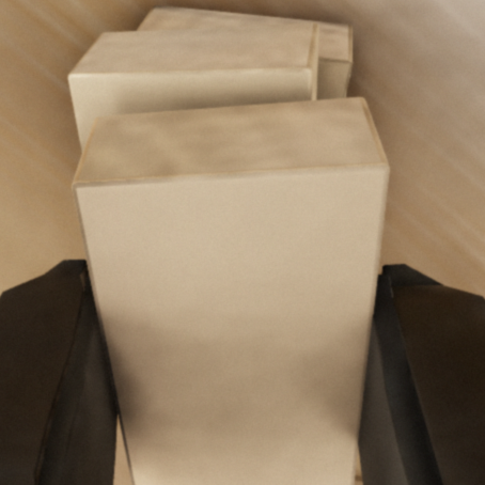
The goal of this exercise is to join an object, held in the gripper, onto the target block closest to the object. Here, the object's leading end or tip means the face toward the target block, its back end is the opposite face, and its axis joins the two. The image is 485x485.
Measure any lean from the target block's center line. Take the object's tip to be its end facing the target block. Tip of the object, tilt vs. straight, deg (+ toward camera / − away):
-2°

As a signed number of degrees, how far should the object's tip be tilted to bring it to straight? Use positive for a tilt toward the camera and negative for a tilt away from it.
+2°

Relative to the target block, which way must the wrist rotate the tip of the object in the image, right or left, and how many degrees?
Right, 8 degrees

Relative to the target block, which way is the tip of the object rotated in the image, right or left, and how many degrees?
Left, 8 degrees

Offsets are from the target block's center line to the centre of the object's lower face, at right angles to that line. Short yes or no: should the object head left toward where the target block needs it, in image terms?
Yes
